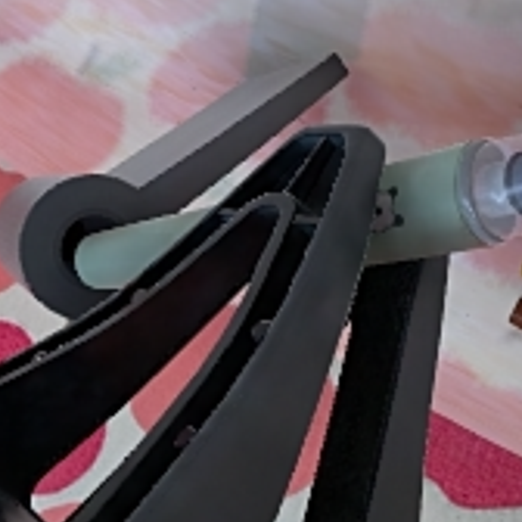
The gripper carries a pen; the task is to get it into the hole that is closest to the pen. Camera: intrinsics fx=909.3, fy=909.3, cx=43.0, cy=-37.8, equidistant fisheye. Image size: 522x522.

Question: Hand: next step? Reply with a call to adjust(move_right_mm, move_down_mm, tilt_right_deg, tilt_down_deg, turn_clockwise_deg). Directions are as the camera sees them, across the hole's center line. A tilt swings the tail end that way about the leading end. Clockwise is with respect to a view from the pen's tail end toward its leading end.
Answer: adjust(0.4, -2.0, -21, 8, 0)
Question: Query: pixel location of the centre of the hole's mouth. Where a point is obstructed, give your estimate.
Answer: x=94, y=249
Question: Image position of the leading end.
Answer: x=95, y=261
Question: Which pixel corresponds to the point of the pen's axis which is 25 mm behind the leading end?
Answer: x=183, y=249
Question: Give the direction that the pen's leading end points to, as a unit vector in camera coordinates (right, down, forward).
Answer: [-0.49, 0.34, 0.80]
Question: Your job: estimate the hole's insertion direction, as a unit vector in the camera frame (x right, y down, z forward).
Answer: [-0.15, 0.23, 0.96]
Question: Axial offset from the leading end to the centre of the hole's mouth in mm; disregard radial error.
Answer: Can't tell exactly from nearly end-on: roughly 0 to 12 mm. A side view would settle it.
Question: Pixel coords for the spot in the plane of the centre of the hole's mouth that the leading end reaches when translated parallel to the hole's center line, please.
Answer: x=92, y=260
